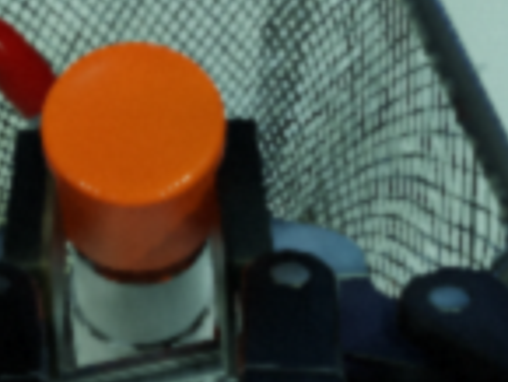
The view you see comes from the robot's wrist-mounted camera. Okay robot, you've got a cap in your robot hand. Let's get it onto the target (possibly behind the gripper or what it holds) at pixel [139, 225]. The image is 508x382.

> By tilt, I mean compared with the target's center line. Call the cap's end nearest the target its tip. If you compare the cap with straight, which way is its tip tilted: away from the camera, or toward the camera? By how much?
Away from the camera, 10 degrees

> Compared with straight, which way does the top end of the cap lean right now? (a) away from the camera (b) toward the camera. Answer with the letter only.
b
